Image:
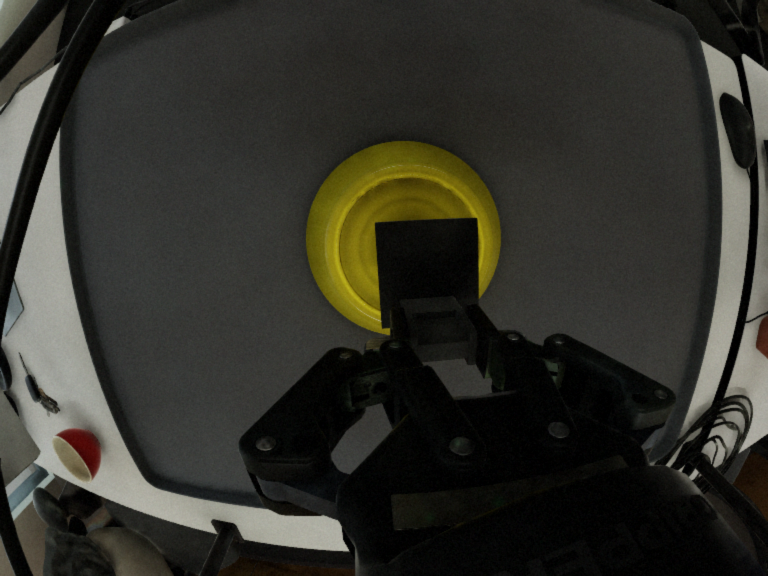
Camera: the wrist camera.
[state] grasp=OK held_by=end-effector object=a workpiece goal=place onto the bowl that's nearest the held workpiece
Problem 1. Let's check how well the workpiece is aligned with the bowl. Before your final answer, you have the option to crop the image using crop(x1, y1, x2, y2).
crop(280, 80, 610, 410)
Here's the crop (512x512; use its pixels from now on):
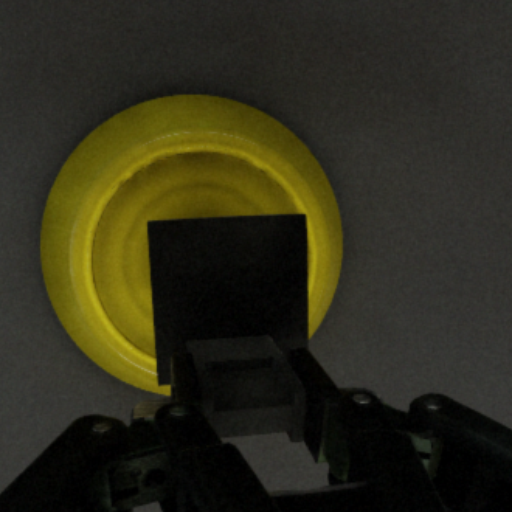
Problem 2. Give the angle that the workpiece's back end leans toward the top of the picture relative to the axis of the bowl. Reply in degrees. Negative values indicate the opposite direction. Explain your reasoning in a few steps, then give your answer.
Leading end at (229, 297)
50 mm back along its center line: (257, 344)
If it were straight, that would be at (250, 331)
The difference has a component of 12.8 px toward the bottom of the picture
At about 3.43 px/mm, that's 12.8 / 3.43 = 3.7 mm
Its back end leans asin(3.7 / 50) = 4° that way, so its leading end points toward the top of the picture
=> -4
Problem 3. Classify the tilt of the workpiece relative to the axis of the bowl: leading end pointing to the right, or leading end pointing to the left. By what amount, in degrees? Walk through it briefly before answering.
Leading end at (229, 297)
50 mm back along its center line: (257, 344)
If it were straight, that would be at (250, 331)
The difference has a component of 7.3 px to the right
At about 3.48 px/mm, that's 7.3 / 3.48 = 2.1 mm
Its back end leans asin(2.1 / 50) = 2° that way, so its leading end points to the left
=> 2° left
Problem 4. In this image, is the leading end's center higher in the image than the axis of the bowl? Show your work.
Leading end at (229, 297), bowl at (201, 262)
Gap along the axis ≈ 43.4 mm
Pushed straight on, it lands at (218, 279)
Its miss has a component of 16.9 px toward the bottom of the picture
Scale that way ≈ 2.19 px/mm
Offset = 16.9 / 2.19 = 7.7 mm
=> No
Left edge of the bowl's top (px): (69, 262)
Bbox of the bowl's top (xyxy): [70, 129, 329, 387]
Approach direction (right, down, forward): [0.01, -0.24, 0.97]
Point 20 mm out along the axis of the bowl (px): (204, 268)
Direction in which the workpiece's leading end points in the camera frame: [-0.03, -0.31, 0.95]
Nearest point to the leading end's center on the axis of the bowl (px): (209, 276)
